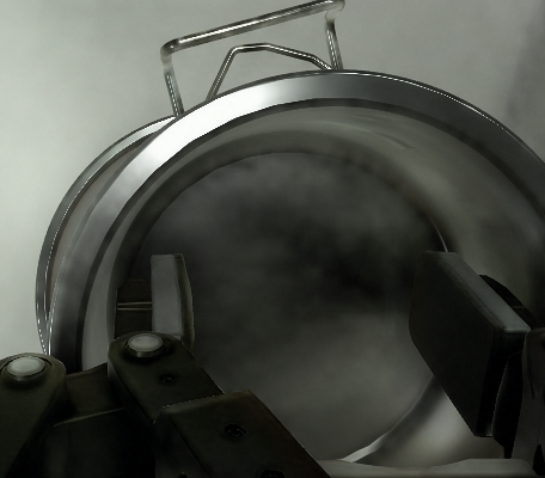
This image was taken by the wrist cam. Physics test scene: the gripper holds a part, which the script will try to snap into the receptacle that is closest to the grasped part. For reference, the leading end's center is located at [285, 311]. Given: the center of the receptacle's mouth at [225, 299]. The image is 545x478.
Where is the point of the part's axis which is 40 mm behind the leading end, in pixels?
[325, 351]

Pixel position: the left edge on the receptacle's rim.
[47, 299]

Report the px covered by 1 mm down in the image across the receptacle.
4.0

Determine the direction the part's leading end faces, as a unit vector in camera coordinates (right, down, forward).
[-0.02, -0.09, 1.00]

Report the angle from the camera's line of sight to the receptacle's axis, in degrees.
7°

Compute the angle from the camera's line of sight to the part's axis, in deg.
15°

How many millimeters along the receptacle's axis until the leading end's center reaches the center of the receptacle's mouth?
Unclear when looking along the axis: about 5 to 25 mm. A look from the side would help.

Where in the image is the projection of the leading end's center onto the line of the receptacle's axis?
[228, 304]

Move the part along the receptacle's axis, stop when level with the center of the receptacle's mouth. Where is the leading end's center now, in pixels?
[280, 306]

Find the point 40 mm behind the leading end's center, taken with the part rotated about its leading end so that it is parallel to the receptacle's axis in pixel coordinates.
[314, 338]

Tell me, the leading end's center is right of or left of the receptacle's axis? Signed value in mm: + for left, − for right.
-13.5

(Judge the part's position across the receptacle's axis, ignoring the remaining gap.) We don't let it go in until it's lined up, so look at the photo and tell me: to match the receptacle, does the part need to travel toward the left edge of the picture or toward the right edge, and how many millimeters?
Toward the left edge, 13.5 mm

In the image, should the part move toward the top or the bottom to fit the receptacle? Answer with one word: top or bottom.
top

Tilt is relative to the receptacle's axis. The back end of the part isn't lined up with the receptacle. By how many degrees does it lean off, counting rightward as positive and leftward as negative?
+3°

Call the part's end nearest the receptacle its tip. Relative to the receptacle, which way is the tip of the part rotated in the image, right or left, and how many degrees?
Left, 3 degrees

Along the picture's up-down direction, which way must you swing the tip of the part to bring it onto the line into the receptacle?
Downward

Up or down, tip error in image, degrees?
Up 3°

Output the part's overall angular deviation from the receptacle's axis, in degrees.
4°
